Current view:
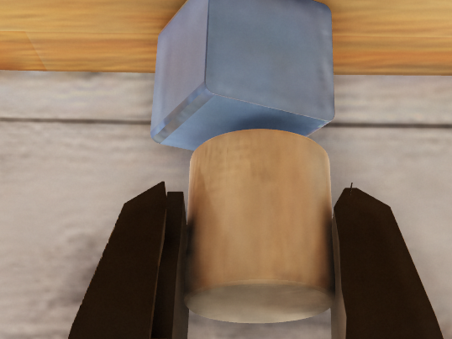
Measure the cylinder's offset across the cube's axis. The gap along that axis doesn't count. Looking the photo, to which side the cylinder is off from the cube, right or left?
Right

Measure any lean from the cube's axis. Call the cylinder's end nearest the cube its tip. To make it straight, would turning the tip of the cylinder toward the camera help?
Yes

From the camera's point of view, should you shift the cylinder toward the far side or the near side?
The far side

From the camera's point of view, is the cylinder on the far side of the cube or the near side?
The near side
